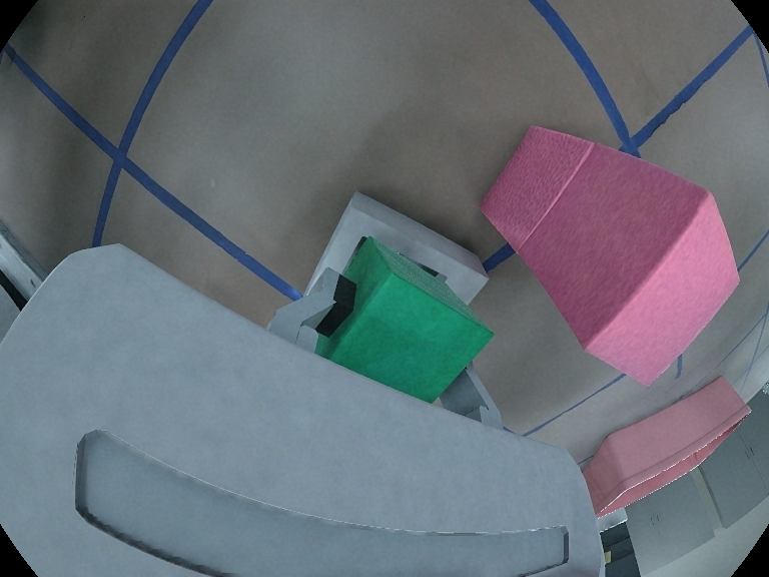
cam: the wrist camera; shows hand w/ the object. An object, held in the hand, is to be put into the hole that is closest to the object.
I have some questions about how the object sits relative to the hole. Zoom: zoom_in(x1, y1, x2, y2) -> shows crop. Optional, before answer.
zoom_in(190, 180, 500, 490)
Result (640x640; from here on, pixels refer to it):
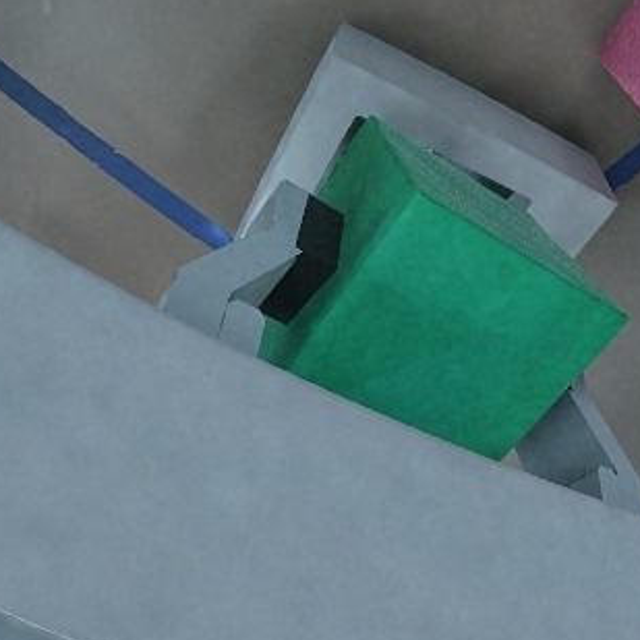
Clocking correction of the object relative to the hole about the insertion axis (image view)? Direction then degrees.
CCW 7 deg
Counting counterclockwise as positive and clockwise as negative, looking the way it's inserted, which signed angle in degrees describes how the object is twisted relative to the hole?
-7°
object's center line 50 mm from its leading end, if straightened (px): (391,426)
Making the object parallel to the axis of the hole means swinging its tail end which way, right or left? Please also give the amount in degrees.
left, 8°
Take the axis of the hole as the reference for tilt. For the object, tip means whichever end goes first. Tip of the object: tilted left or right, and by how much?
Left by 8°
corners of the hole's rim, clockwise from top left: (356,113), (533,200), (426,337), (269,273)
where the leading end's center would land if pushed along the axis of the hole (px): (394,207)
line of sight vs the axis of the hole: 36°
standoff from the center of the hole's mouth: 20.8 mm
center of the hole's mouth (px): (395,239)
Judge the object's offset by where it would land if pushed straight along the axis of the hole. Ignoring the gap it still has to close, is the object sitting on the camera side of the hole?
Yes
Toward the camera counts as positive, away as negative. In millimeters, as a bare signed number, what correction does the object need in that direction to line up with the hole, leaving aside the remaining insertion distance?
-10.1
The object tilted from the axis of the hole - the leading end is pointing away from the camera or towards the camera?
away
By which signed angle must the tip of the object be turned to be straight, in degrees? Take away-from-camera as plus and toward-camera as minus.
-12°
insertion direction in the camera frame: [0.00, -0.56, 0.83]
